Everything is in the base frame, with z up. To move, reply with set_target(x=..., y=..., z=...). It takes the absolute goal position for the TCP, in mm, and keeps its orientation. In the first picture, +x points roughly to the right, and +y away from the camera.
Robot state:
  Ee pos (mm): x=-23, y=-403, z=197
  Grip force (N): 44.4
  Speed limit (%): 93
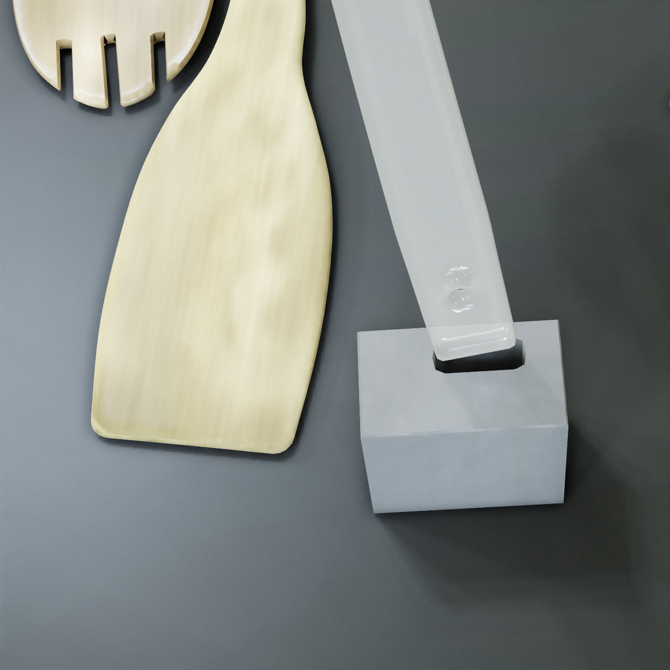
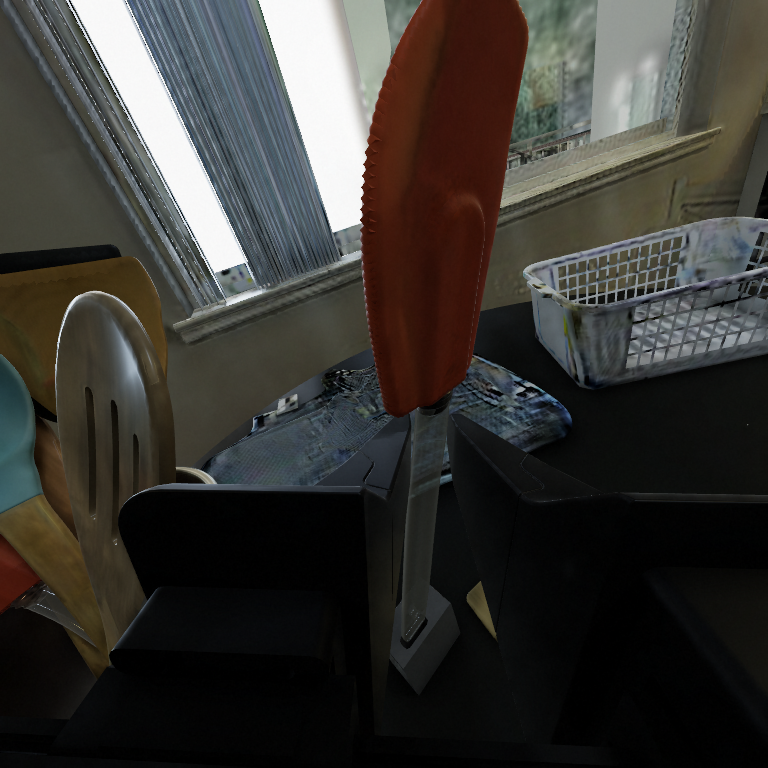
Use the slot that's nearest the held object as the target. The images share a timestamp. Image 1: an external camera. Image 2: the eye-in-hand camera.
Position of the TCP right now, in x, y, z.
x=-23, y=-403, z=197
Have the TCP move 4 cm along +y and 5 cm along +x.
set_target(x=27, y=-363, z=197)
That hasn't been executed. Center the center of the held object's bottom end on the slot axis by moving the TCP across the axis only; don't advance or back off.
set_target(x=-23, y=-403, z=197)
